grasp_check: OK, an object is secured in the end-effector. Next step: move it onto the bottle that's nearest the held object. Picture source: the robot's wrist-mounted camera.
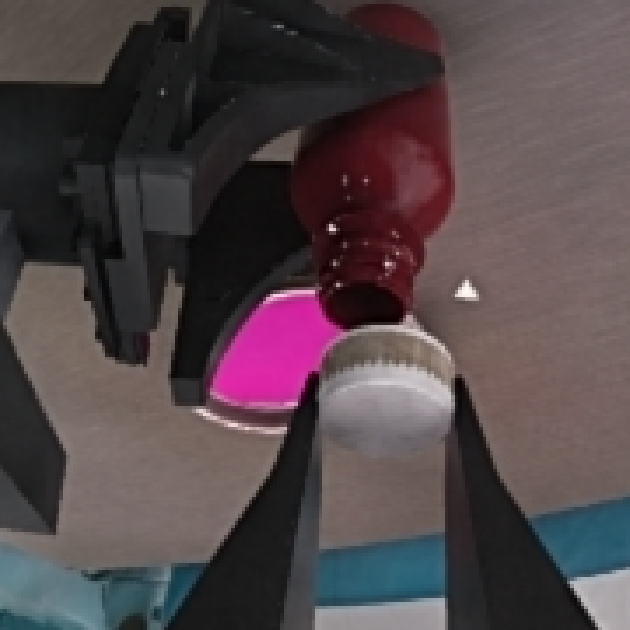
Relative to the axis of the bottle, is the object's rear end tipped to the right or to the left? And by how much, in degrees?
1° left
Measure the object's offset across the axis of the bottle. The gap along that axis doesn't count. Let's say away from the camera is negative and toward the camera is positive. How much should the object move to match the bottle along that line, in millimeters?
-15 mm
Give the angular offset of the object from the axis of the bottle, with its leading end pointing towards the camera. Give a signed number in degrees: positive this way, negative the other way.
-6
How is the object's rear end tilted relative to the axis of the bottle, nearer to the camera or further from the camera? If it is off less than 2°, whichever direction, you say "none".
Nearer
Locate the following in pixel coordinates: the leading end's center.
(386, 369)
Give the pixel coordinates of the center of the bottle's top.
(363, 309)
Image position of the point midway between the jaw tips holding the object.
(390, 392)
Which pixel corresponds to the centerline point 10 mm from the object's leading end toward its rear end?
(384, 405)
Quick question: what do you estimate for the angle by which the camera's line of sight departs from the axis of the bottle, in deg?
52
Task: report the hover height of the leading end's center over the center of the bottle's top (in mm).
28
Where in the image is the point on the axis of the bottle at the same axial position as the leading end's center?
(358, 400)
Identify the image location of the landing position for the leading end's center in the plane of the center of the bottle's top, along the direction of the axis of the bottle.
(389, 274)
